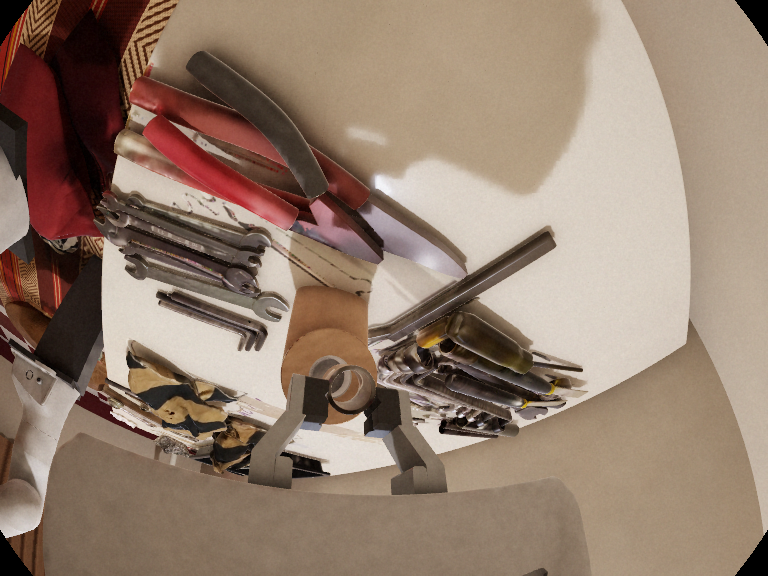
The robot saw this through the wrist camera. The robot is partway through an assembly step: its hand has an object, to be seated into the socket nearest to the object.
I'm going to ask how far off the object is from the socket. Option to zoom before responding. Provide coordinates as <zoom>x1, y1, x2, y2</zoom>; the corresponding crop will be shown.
<zoom>280, 330, 380, 430</zoom>
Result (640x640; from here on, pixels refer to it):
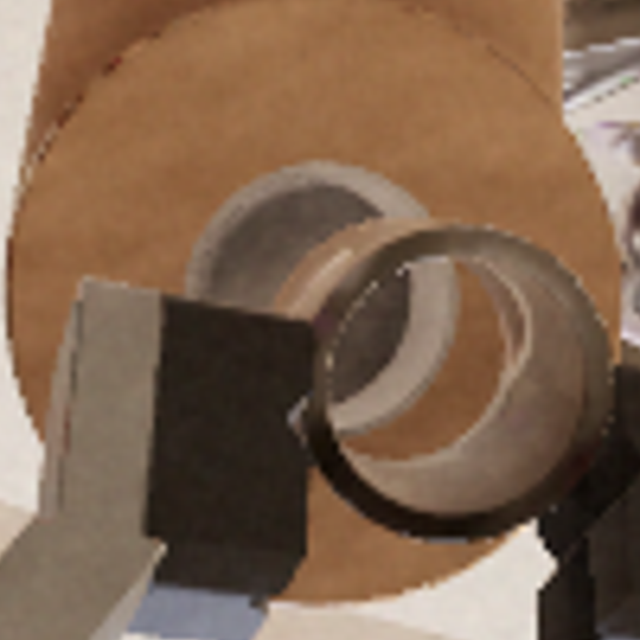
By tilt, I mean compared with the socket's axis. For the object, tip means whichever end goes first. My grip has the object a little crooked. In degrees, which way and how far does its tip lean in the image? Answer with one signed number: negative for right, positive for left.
-3°
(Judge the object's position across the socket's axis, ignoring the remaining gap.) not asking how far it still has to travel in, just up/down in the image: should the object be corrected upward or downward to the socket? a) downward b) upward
b
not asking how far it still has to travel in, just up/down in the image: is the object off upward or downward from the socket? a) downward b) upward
a
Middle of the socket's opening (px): x=322, y=302
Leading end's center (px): x=397, y=352
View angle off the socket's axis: 10°
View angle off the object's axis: 10°
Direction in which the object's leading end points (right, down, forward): [-0.27, 0.22, 0.94]
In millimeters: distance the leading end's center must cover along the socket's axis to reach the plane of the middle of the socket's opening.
Hard to tell when looking along the axis: roughly 27 to 46 mm. A side view would help.
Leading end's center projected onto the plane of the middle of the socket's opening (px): x=322, y=324
